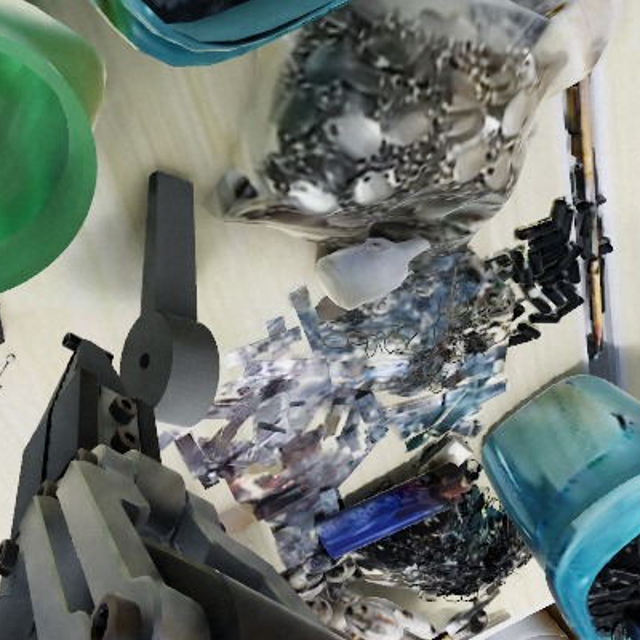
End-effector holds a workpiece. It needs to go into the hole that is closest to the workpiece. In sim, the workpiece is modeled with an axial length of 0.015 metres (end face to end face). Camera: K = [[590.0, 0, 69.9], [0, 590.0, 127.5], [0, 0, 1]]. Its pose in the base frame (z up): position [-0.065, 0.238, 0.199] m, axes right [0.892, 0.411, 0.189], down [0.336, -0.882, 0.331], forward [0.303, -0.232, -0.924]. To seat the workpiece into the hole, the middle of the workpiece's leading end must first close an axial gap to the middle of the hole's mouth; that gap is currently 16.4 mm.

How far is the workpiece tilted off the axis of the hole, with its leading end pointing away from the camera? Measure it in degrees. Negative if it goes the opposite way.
-3

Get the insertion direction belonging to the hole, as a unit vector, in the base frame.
[1.00, 0.00, 0.00]

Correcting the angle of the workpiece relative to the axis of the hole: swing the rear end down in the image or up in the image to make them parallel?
Down

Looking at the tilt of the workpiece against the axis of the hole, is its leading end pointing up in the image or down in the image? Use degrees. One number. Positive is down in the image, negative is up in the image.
+11

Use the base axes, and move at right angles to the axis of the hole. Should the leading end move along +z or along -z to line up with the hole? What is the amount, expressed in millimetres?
-z, 7.8 mm

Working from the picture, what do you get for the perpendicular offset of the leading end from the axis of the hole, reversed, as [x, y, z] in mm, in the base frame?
[0.0, -2.6, -7.8]

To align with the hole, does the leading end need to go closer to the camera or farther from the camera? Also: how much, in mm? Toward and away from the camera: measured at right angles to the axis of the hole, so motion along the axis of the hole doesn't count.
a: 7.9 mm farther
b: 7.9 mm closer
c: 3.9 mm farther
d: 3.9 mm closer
a

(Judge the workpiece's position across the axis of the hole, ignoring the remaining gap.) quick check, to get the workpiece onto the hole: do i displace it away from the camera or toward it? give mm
away from the camera, 7.9 mm

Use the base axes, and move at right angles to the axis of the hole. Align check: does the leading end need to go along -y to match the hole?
Yes

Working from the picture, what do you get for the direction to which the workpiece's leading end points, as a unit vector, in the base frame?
[0.98, -0.13, 0.16]

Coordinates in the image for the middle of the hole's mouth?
(144, 361)

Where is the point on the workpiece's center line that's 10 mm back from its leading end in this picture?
(80, 346)

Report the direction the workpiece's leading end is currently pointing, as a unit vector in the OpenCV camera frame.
[0.85, 0.50, 0.18]

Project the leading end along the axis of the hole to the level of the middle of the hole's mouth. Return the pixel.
(156, 372)
